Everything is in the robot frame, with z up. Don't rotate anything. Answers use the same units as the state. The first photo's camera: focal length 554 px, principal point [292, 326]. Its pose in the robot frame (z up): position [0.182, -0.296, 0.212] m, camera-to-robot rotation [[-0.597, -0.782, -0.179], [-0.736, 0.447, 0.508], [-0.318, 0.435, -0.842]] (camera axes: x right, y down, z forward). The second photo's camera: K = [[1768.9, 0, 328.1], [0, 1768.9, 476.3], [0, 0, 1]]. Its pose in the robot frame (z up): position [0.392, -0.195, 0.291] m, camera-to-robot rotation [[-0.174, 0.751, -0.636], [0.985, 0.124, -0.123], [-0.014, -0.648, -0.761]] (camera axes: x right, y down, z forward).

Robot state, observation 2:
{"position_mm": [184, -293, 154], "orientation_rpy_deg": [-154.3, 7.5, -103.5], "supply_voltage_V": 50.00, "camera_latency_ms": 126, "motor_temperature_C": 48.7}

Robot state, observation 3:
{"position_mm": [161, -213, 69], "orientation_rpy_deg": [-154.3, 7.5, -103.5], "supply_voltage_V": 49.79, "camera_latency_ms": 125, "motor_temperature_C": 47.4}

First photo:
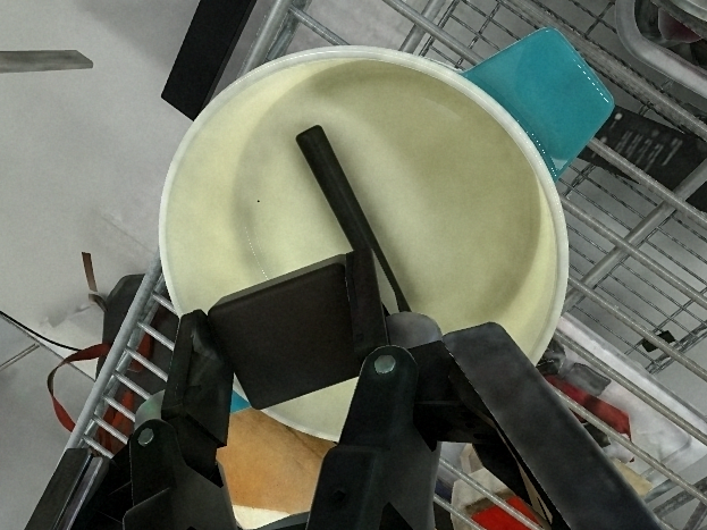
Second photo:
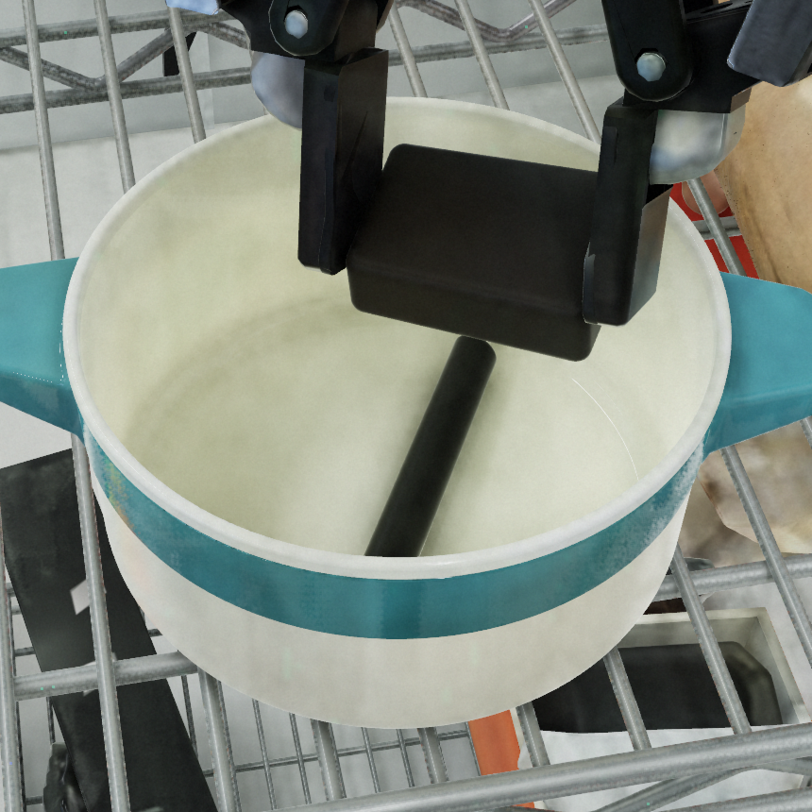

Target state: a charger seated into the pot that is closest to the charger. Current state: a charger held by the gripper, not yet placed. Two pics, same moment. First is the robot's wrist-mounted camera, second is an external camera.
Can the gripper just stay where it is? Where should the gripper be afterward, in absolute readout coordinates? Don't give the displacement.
[161, -213, 69]
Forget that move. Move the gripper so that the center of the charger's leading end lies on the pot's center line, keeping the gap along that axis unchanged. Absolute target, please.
[167, -230, 69]
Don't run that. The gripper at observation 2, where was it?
[184, -293, 154]
